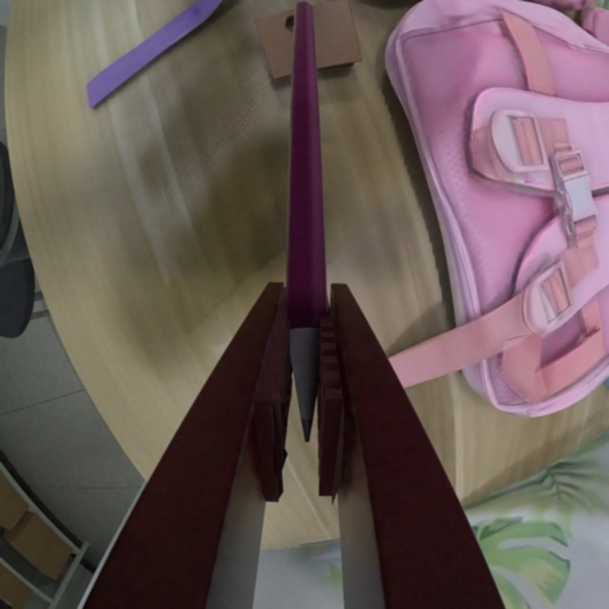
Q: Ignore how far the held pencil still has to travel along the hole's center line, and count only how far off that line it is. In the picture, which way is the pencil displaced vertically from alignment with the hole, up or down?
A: Up

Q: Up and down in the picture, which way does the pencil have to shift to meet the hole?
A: Down

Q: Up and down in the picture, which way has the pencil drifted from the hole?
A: Up

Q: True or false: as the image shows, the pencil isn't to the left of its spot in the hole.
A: True

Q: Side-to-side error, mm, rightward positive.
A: 4.3 mm

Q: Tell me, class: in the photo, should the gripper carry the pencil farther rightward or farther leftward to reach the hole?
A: It should carry it farther leftward.

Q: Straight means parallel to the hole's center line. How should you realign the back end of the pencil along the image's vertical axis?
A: Tilt it up

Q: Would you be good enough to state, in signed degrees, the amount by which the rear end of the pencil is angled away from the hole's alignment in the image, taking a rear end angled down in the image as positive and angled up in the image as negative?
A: +26°
